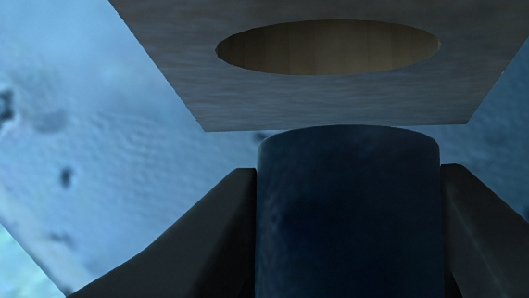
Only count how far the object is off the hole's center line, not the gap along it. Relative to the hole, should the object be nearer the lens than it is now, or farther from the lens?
Nearer
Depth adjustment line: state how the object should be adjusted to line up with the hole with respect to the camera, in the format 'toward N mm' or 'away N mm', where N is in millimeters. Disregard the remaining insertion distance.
toward 7.7 mm
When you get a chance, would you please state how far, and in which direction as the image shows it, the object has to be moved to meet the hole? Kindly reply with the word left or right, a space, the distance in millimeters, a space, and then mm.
left 2.2 mm
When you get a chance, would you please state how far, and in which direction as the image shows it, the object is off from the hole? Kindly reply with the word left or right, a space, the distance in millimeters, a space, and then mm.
right 2.2 mm
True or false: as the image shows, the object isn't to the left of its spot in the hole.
True
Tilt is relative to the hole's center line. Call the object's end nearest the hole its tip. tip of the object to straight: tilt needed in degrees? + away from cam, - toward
-4°
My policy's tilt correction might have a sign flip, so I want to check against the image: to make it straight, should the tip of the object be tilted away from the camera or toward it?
The tip should be tilted toward the camera.
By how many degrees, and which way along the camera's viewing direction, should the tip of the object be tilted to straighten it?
4° toward the camera
